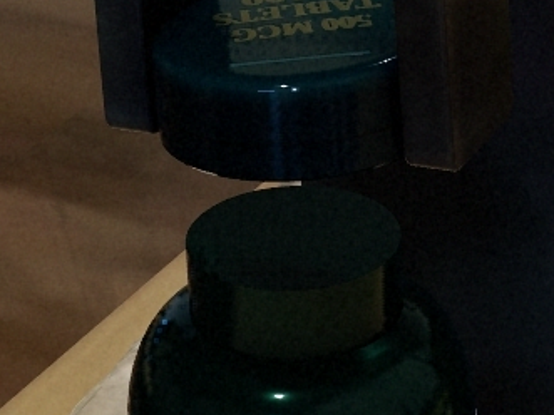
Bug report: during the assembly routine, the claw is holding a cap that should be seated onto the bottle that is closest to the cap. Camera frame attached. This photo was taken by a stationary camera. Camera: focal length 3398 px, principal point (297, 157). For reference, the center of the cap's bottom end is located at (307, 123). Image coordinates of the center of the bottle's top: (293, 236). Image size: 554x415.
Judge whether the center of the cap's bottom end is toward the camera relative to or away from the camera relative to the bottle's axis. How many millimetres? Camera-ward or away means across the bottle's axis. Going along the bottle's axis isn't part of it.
12.2 mm toward

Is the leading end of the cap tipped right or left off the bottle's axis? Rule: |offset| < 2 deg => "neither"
Right

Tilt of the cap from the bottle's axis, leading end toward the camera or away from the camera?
Toward

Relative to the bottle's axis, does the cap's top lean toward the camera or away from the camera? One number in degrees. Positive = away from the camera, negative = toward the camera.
5

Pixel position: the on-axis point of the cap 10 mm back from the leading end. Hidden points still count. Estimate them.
(300, 53)

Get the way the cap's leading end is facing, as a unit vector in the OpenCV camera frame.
[0.09, 0.91, 0.39]

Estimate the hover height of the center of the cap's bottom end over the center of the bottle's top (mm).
24.2
